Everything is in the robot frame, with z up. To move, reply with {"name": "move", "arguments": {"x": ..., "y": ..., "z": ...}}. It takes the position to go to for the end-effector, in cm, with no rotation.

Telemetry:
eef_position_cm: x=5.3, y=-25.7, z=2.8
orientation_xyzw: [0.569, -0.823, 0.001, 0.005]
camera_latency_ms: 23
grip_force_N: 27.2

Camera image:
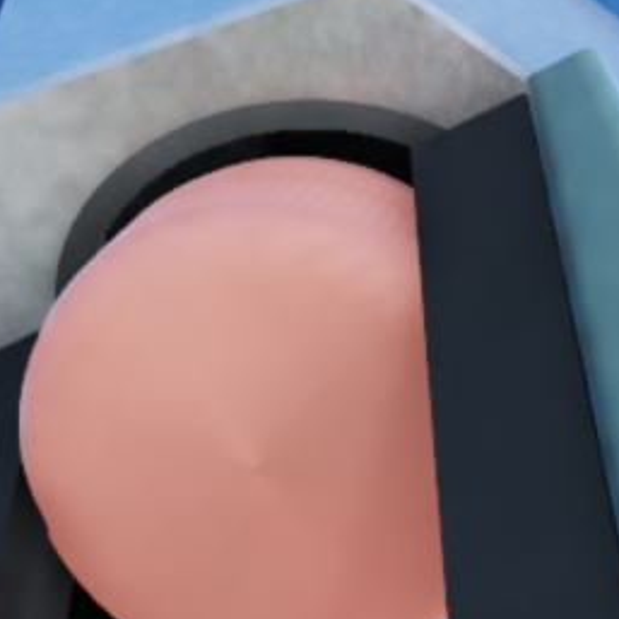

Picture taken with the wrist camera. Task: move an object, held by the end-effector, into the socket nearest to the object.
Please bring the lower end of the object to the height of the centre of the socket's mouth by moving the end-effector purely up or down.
{"name": "move", "arguments": {"x": 5.3, "y": -25.7, "z": 2.1}}

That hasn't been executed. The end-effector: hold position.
{"name": "move", "arguments": {"x": 5.3, "y": -25.7, "z": 2.8}}
